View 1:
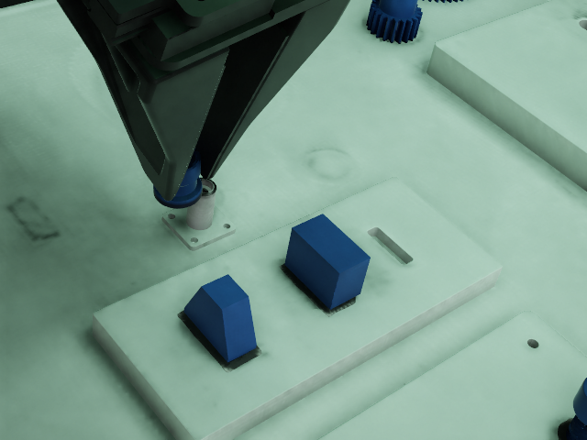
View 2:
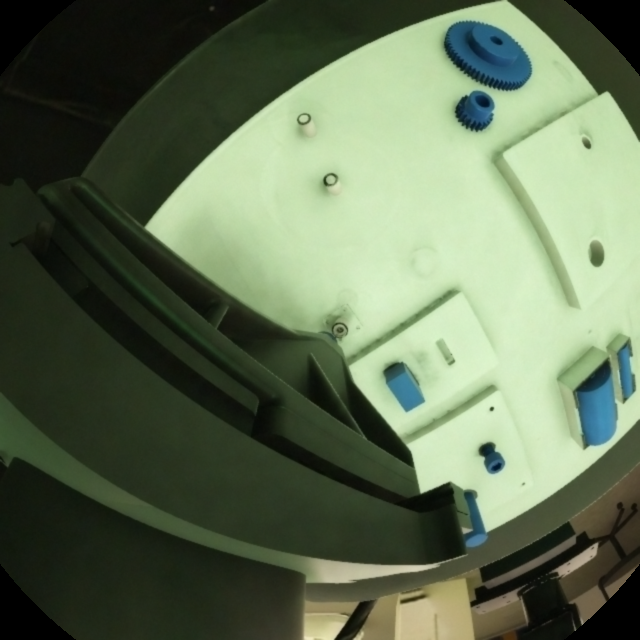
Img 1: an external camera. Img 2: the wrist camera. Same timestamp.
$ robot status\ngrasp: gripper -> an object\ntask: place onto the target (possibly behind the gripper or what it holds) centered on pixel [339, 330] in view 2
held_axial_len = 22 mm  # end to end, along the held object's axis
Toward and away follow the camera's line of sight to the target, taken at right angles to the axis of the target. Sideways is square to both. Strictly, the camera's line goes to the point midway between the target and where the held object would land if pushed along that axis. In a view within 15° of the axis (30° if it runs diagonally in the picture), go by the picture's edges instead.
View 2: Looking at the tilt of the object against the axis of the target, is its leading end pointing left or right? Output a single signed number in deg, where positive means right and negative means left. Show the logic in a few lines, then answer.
Leading end at (324, 344)
10 mm back along its center line: (319, 351)
If it were straight, that would be at (321, 350)
The difference has a component of 0.6 px left
At about 2.09 px/mm, that's 0.6 / 2.09 = 0.3 mm
Its tail end leans asin(0.3 / 10) = 2° that way, so its leading end points right
Answer: 2
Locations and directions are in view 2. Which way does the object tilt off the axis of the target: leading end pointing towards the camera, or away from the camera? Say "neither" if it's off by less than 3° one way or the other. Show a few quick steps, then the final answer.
If it were straight, the object would be seen about 19° from end-on
It's seen about 25° from end-on
Its tail end leans 25 - 19 = 6° away from the camera, so its leading end points towards the camera
Answer: towards
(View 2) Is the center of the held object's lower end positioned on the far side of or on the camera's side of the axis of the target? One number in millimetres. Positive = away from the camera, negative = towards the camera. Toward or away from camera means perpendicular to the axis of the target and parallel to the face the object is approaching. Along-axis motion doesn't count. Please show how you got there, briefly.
View 2: leading end at (324, 344), target at (339, 330)
View 1: leading end at (177, 192), target at (203, 185)
Let g be the gap along the axis, d the offset away from view 2's camera, and s the offset to the right in view 2
s ≈ -3.8 mm
In view 2 it looks 9.6 mm out along the axis: 0.26 g + 0.96 d + 0.05 s = 9.6
In view 1 it looks -2.7 mm out along the axis: 0.76 g - 0.6 d - 0.25 s = -2.7
Solving: g = 2.7 mm, d = 9.5 mm
Answer: 9.5
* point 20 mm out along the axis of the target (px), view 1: (208, 134)
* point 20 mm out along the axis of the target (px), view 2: (334, 341)
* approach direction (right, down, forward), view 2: [0.18, -0.20, 0.96]
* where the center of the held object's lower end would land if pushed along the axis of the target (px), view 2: (325, 342)
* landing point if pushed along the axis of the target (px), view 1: (177, 198)
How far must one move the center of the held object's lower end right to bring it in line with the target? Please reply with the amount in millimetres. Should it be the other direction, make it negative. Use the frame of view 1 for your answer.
7.3
